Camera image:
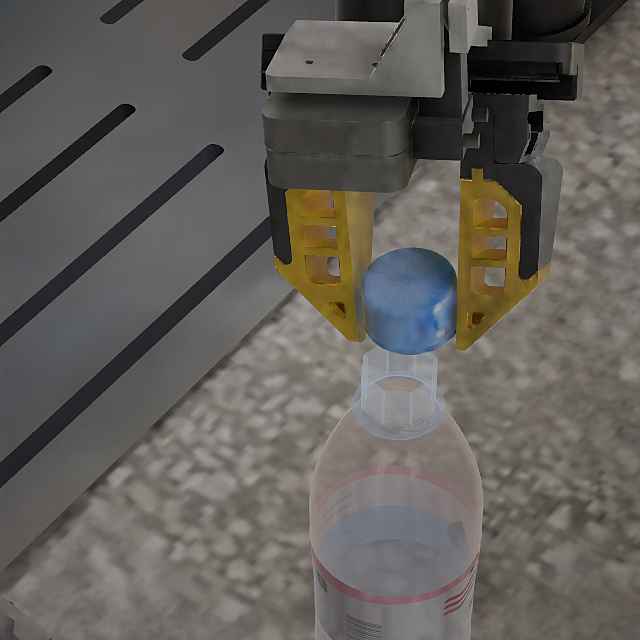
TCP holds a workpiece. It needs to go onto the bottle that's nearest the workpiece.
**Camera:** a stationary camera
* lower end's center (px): x=413, y=319
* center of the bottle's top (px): x=399, y=367
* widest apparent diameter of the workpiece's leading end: 99 px
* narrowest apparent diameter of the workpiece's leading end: 72 px
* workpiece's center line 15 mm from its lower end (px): x=409, y=287
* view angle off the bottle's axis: 45°
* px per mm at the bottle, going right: 3.0
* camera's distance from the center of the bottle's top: 74.7 cm
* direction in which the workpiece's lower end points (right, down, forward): [0.11, 0.68, 0.73]
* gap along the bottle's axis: 23.6 mm
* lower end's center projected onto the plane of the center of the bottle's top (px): x=411, y=370
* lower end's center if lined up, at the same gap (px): x=401, y=316

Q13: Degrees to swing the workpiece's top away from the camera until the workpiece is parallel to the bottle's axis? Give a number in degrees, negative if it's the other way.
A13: 3

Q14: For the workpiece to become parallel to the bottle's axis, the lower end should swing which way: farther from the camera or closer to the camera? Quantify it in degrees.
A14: closer, 3°

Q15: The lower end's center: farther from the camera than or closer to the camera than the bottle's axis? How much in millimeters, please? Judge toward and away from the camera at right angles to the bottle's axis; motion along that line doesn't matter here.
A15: closer, 1.3 mm

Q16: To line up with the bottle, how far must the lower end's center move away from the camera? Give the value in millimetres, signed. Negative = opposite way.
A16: 1.3

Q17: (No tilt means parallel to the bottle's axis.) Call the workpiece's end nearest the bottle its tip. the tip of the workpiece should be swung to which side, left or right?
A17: left

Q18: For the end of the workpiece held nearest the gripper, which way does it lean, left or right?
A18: left
